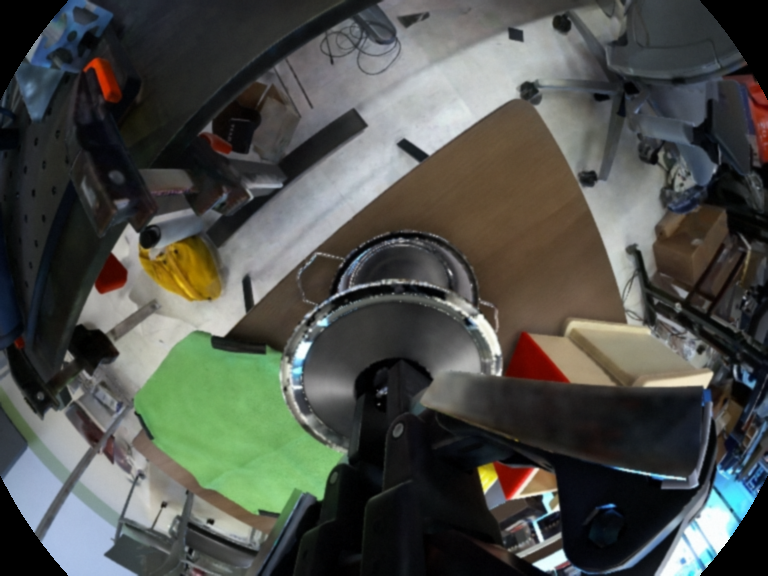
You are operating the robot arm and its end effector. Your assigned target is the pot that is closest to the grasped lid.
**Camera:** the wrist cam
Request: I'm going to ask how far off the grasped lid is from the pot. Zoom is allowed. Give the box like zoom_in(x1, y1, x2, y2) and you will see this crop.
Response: zoom_in(250, 160, 630, 540)
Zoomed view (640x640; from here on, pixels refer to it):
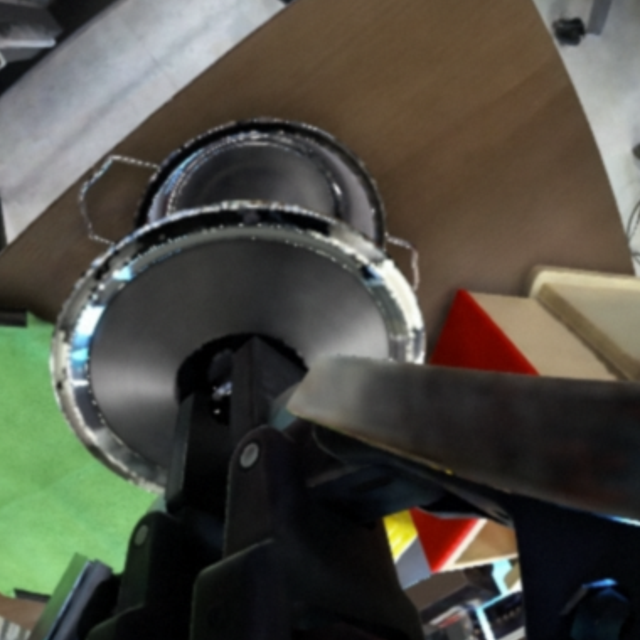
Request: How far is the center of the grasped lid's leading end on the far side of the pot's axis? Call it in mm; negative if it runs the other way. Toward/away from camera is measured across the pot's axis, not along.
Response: 3.6
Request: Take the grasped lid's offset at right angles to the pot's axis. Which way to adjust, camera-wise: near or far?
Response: Near.
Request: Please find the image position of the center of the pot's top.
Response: [263, 249]
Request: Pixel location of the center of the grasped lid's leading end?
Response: [241, 380]
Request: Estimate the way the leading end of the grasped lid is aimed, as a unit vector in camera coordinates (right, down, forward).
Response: [-0.05, -0.32, 0.94]
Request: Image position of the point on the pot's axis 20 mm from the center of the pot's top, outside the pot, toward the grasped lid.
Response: [270, 273]
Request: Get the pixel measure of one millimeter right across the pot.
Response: 2.6
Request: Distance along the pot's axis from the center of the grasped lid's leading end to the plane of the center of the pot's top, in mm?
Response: 69.2 mm
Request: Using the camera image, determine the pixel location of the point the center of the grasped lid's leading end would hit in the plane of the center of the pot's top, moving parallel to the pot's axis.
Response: [227, 265]
